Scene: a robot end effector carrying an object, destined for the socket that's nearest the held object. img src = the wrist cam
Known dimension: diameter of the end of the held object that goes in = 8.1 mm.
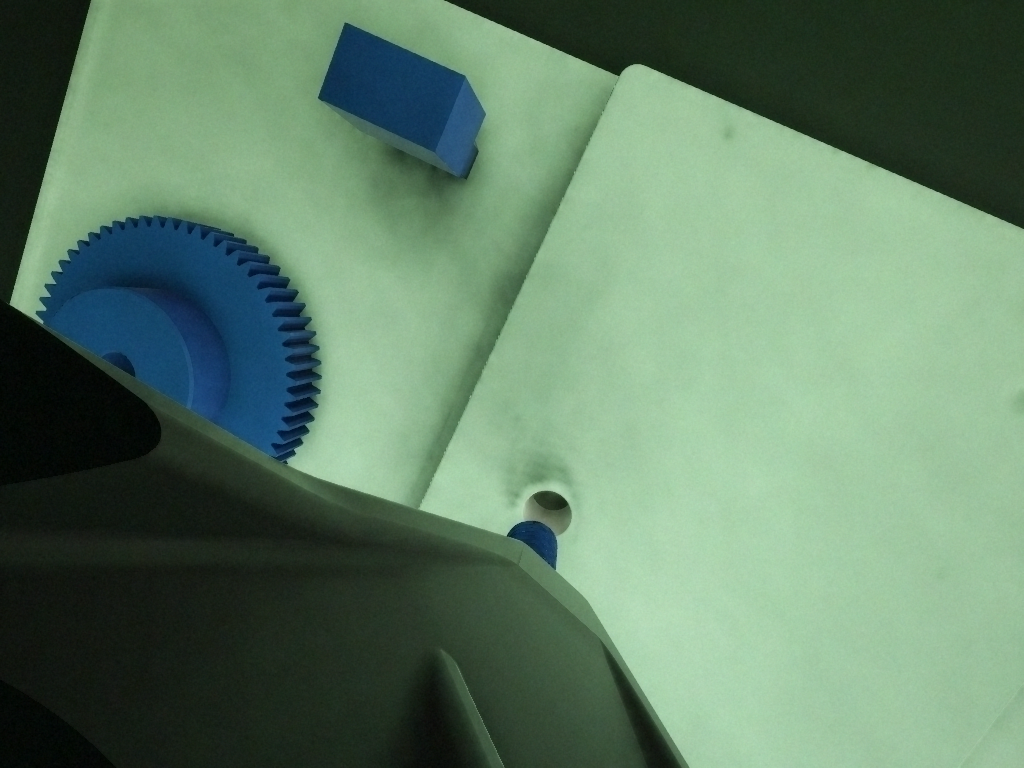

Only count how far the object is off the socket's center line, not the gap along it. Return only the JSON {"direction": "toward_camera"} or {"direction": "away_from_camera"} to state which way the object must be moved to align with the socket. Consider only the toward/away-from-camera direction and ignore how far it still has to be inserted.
{"direction": "away_from_camera"}
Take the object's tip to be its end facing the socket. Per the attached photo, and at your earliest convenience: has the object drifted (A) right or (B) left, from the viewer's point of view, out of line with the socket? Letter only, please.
B
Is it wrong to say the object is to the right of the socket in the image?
Yes
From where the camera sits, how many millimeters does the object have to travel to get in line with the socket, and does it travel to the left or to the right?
1.3 mm, to the right
